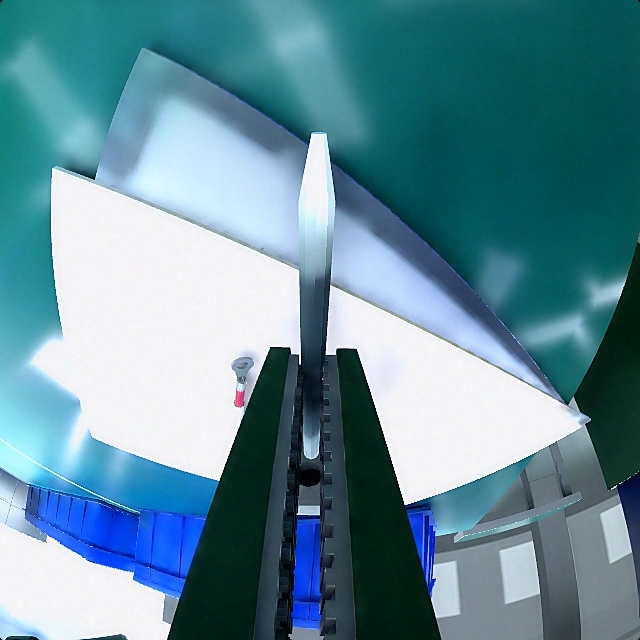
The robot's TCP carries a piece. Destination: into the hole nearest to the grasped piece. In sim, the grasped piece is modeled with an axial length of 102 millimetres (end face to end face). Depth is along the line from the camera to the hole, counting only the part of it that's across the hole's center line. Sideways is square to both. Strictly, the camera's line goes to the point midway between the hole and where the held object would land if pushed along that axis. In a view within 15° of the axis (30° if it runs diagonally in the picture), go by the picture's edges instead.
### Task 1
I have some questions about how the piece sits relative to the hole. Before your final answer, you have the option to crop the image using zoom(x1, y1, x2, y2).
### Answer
zoom(270, 420, 380, 530)
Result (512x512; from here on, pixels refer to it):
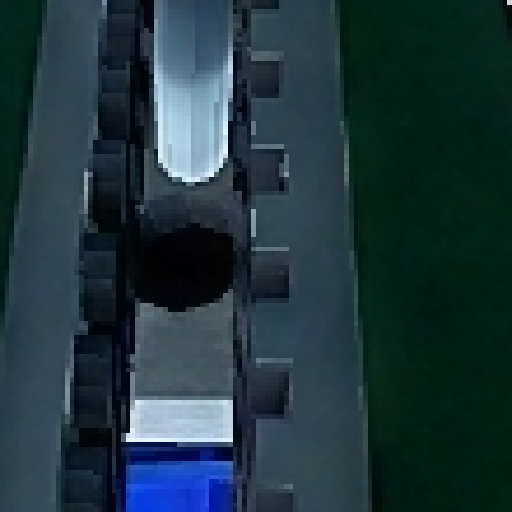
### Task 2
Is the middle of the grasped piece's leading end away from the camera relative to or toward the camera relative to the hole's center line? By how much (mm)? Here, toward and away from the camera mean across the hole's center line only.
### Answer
2.4 mm away
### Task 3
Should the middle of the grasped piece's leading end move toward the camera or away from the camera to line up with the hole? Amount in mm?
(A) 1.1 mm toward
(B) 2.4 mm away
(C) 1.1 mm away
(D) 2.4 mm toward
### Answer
D
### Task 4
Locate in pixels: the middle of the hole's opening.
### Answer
(180, 250)
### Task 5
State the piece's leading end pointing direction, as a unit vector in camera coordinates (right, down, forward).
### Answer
[-0.03, 0.72, 0.69]
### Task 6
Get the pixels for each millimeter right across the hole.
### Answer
11.5
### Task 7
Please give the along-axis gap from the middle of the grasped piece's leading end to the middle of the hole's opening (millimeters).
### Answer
14.8
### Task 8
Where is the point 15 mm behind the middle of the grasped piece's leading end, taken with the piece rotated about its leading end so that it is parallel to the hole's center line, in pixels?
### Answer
(166, 81)
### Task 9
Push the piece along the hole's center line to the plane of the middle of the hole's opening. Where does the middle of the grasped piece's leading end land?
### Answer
(212, 212)
